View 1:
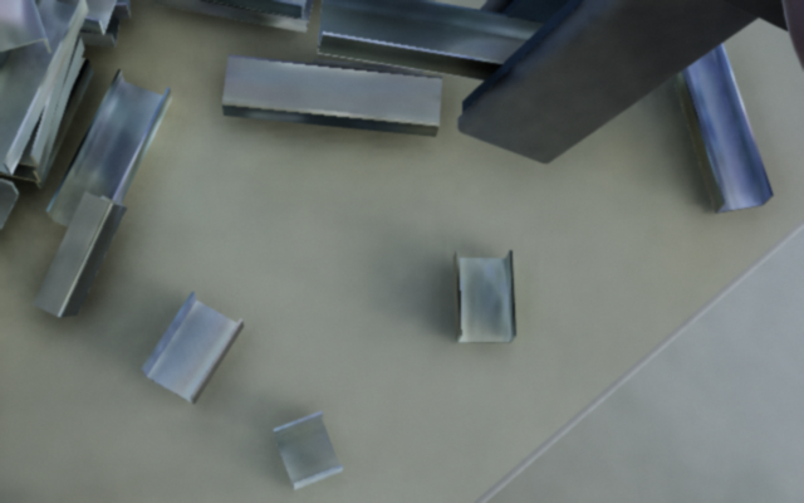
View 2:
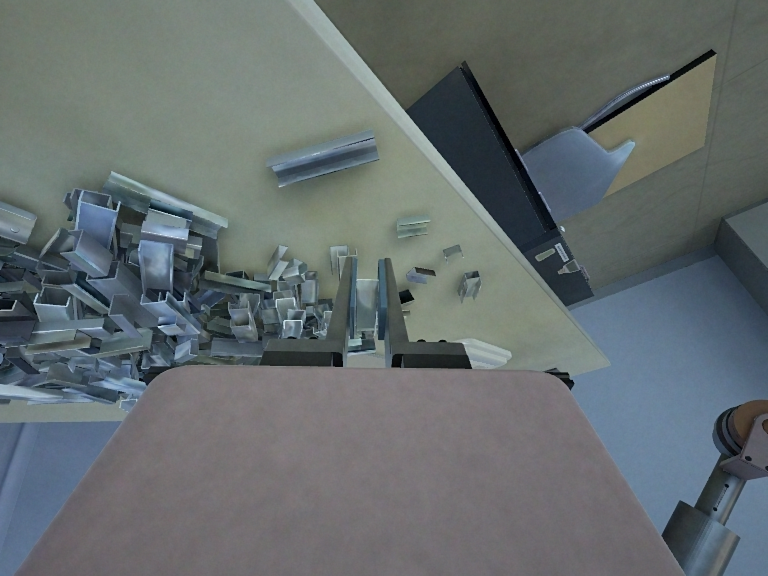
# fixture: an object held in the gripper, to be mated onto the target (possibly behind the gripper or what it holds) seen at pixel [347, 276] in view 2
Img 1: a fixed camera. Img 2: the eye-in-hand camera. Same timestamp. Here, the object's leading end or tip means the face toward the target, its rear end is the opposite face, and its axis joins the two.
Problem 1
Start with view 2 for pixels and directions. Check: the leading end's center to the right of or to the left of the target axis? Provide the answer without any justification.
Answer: Right
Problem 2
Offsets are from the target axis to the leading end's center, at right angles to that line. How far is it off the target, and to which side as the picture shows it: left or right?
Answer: 9.1 mm to the right
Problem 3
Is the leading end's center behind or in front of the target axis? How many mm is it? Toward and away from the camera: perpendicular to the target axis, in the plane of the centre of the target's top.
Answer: 20.8 mm in front
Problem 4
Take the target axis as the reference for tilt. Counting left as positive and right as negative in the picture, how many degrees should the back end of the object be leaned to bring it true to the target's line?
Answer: -9.3°
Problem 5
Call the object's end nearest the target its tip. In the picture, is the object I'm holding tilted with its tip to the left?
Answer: No
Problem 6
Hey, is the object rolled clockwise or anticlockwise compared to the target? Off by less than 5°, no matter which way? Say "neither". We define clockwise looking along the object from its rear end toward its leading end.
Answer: neither
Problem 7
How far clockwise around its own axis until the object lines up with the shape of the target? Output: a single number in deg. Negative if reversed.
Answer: 0.7
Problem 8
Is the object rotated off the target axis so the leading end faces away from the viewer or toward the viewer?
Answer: Away
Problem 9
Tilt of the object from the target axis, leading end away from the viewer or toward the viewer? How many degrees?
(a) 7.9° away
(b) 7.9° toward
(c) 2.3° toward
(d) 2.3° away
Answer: a
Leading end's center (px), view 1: [446, 50]
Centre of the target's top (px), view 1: [333, 88]
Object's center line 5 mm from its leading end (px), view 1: [453, 34]
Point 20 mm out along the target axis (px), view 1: [337, 44]
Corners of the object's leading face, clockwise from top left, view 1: [321, 4], [567, 46], [570, 96], [317, 55]
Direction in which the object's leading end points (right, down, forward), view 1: [-0.22, 0.48, 0.85]
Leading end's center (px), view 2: [366, 305]
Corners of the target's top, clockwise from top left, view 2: [337, 257], [357, 255], [356, 292], [339, 294]
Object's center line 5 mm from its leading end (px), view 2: [366, 312]
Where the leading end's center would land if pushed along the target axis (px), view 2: [358, 258]
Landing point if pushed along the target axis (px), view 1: [426, 126]
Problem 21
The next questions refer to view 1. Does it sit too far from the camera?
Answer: No.
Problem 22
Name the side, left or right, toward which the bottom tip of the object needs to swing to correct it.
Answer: right
